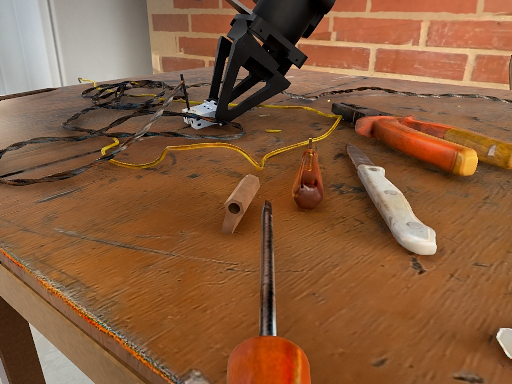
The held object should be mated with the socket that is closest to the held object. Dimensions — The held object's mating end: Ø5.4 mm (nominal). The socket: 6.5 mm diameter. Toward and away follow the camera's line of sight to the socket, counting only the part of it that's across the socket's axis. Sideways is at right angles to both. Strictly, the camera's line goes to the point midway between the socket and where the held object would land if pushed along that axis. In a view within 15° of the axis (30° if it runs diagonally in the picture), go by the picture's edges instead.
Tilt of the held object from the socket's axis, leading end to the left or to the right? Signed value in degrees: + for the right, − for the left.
-11

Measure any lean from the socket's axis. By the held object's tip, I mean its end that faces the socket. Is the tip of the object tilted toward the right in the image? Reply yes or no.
no

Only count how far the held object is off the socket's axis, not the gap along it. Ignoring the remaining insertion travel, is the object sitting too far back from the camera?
No.

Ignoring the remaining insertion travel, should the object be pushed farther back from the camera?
Yes.

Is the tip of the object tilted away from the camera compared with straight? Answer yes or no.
yes

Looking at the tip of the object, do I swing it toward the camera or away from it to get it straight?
Toward
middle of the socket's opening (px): [234, 208]
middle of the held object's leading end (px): [266, 200]
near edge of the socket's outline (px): [236, 203]
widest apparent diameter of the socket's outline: 12 px
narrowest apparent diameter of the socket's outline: 11 px
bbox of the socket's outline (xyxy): [228, 202, 240, 213]
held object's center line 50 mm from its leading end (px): [267, 251]
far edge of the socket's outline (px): [231, 213]
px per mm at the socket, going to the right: 1.9
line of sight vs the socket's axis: 31°
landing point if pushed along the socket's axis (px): [267, 199]
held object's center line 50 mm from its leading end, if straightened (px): [240, 251]
